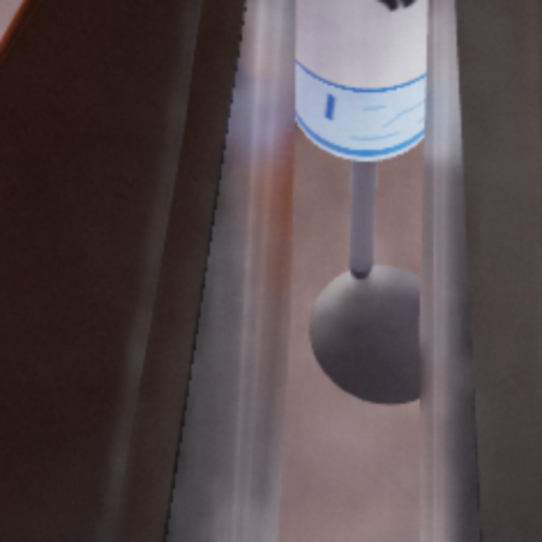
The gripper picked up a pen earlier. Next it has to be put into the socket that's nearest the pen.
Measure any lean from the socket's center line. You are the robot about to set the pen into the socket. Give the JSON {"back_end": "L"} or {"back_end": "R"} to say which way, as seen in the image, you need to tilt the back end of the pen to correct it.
{"back_end": "R"}

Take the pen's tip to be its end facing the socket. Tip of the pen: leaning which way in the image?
Right

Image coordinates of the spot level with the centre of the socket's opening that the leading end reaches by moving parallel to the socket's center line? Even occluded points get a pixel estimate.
[326, 364]

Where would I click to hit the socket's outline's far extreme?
[408, 271]

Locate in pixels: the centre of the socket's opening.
[384, 333]

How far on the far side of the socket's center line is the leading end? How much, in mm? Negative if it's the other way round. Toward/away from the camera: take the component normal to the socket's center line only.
-4.0

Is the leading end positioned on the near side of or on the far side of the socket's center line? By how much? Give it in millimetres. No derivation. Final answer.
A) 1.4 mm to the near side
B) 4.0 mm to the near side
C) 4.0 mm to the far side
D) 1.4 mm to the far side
B

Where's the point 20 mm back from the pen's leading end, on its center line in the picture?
[365, 125]

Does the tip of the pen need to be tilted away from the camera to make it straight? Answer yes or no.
no

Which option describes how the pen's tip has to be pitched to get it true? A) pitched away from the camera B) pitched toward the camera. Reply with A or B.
B

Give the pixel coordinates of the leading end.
[361, 274]

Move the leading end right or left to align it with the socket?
right

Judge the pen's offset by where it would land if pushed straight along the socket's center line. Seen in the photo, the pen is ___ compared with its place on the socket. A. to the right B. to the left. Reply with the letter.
B
